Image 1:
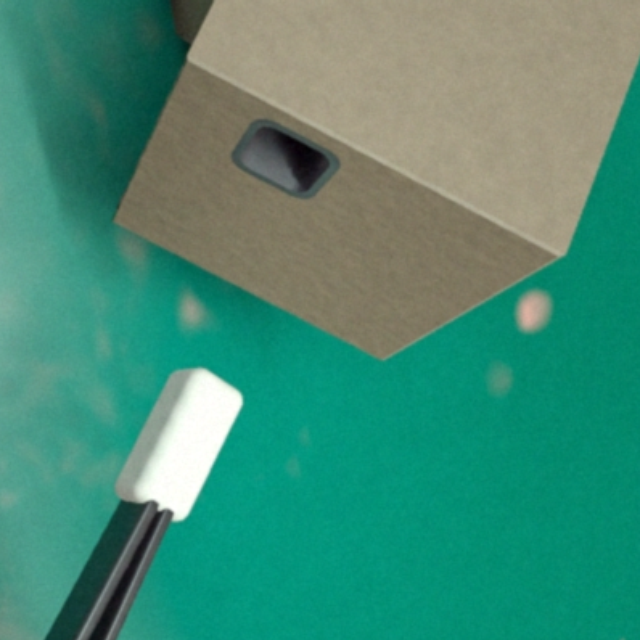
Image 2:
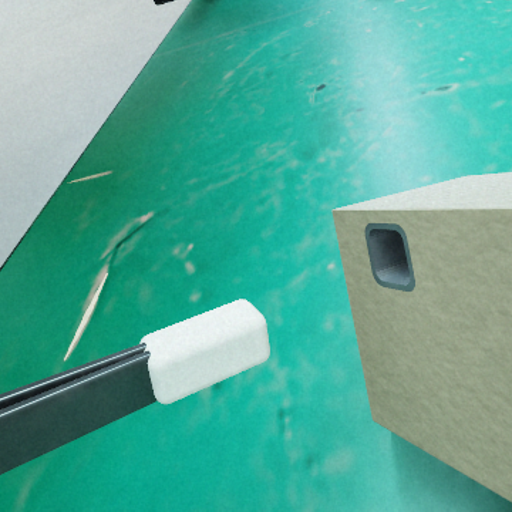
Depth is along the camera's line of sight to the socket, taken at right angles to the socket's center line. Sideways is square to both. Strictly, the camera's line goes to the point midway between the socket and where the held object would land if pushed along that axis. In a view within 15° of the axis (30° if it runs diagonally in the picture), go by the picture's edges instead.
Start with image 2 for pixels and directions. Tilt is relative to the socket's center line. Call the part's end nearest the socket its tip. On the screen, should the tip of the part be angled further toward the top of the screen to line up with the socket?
No
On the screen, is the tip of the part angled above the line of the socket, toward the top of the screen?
Yes
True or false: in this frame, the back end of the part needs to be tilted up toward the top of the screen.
True
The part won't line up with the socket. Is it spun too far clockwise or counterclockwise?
It's spun 16.7° too far clockwise.
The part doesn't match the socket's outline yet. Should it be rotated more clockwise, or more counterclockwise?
It should be rotated more counterclockwise.
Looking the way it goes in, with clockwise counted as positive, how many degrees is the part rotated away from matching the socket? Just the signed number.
+16.7
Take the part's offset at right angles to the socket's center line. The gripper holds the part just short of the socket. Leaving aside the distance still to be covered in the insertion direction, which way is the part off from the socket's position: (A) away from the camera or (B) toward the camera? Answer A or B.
B
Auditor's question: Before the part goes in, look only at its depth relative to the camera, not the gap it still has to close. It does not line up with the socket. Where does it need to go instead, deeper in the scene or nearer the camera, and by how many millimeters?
Deeper in the scene, 2.6 mm
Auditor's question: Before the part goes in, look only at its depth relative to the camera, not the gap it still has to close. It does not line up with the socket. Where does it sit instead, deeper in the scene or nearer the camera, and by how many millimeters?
Nearer the camera, 2.6 mm
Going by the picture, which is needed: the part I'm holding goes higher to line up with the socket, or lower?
higher
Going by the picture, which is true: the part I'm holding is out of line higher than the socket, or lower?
lower
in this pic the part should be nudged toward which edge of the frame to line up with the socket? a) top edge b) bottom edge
a
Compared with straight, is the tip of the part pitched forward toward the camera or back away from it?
The tip is pitched forward toward the camera.
